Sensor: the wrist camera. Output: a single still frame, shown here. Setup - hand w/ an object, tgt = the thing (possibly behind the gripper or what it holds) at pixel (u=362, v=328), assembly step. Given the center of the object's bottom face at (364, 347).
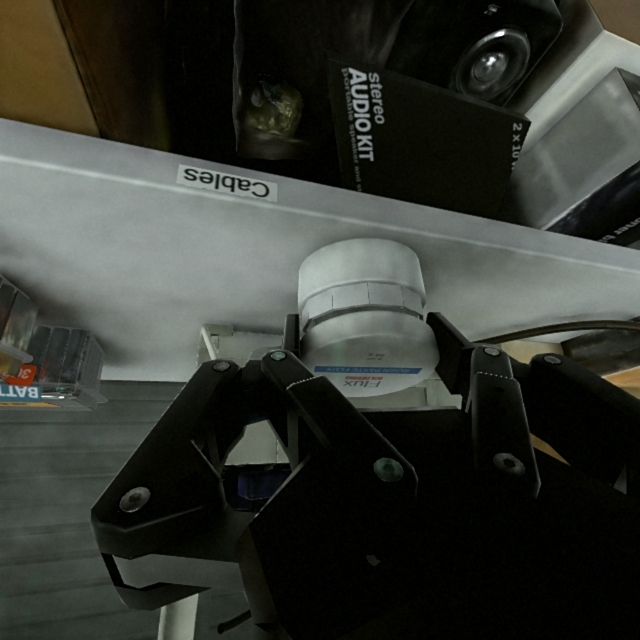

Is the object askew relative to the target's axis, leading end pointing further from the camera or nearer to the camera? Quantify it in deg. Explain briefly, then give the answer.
Leading end at (364, 347)
10 mm back along its center line: (367, 367)
If it were straight, that would be at (366, 368)
The difference has a component of 1.0 px nearer to the camera
At about 0.48 px/mm, that's 1.0 / 0.48 = 2.1 mm
Its rear end leans asin(2.1 / 10) = 12° that way, so its leading end points further from the camera
So: Further, 12 degrees

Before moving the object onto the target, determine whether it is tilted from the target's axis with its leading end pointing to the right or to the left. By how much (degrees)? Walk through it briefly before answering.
Leading end at (364, 347)
10 mm back along its center line: (367, 367)
If it were straight, that would be at (366, 368)
The difference has a component of 0.9 px to the right
At about 2.2 px/mm, that's 0.9 / 2.2 = 0.4 mm
Its rear end leans asin(0.4 / 10) = 2° that way, so its leading end points to the left
So: Left, 2 degrees

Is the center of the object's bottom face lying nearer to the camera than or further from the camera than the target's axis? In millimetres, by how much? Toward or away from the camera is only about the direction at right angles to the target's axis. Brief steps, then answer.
Leading end at (364, 347), target at (362, 328)
Gap along the axis ≈ 8.9 mm
Pushed straight on, it lands at (363, 330)
Its miss has a component of 1.6 px further from the camera
Scale that way ≈ 0.69 px/mm
Offset = 1.6 / 0.69 = 2.3 mm
So: Further, 2.3 mm
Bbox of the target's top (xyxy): [303, 304, 424, 345]
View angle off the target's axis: 71 degrees
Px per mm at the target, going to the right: 2.1
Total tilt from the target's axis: 12 degrees
